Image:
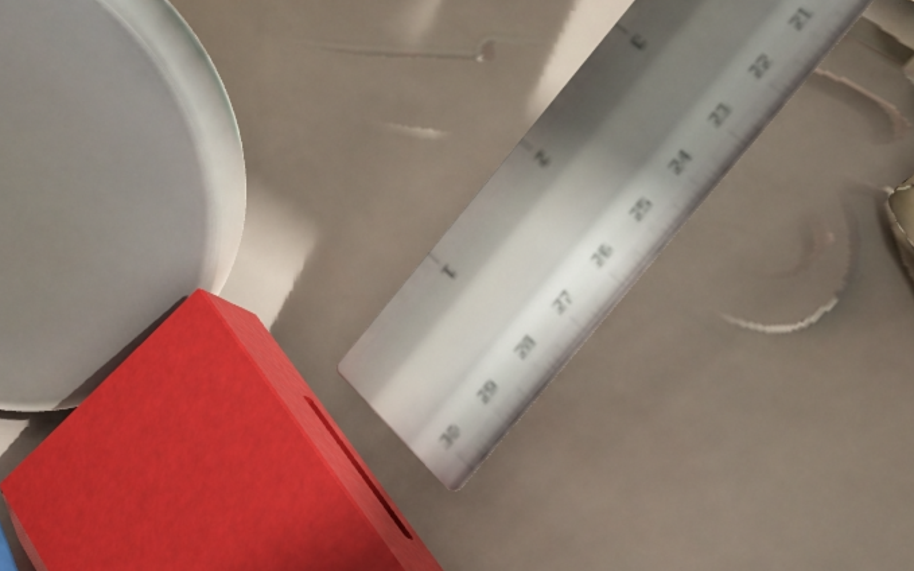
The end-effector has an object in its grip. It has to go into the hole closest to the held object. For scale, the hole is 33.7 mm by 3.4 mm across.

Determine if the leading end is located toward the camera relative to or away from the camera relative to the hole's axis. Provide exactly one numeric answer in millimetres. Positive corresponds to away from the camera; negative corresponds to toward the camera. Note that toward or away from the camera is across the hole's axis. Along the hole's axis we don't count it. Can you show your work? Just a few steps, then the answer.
Leading end at (392, 430), hole at (356, 465)
Gap along the axis ≈ 8.5 mm
Pushed straight in, it lands at (358, 463)
Its miss has a component of 3.0 px away from the camera
Scale that way ≈ 1.44 px/mm
Offset = 3.0 / 1.44 = 2.1 mm
=> 2.1
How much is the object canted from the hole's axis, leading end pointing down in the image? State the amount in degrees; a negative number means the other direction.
7
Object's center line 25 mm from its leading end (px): (483, 321)
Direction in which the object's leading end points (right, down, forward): [-0.63, 0.77, 0.15]
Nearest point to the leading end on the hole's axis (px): (391, 432)
